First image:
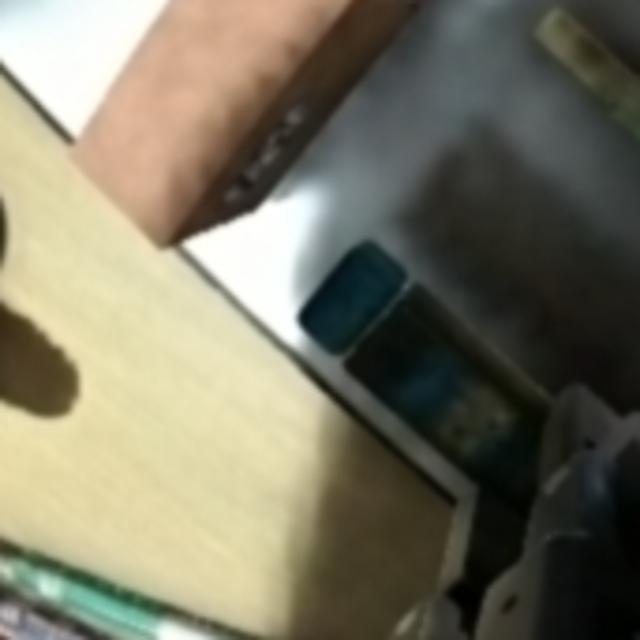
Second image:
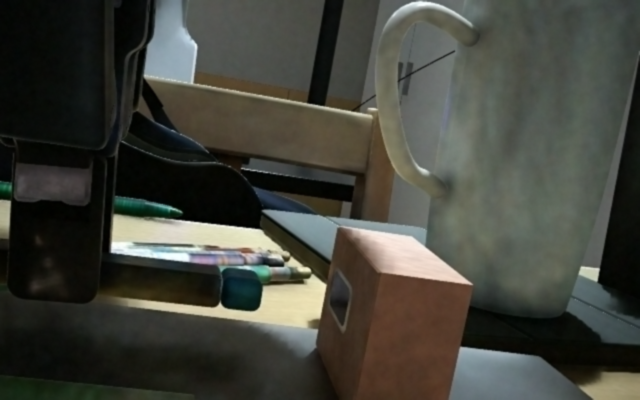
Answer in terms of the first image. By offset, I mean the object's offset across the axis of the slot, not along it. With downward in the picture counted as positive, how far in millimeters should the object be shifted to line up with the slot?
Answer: -8.8 mm
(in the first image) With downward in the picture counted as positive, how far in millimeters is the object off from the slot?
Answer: +8.8 mm
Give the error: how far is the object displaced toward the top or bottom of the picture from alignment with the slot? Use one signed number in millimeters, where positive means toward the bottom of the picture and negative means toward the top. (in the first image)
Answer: +8.8 mm
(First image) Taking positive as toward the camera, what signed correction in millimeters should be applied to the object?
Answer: +8.2 mm
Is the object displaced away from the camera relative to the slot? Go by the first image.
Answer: Yes
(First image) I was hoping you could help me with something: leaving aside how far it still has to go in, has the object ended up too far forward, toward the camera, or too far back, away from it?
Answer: back
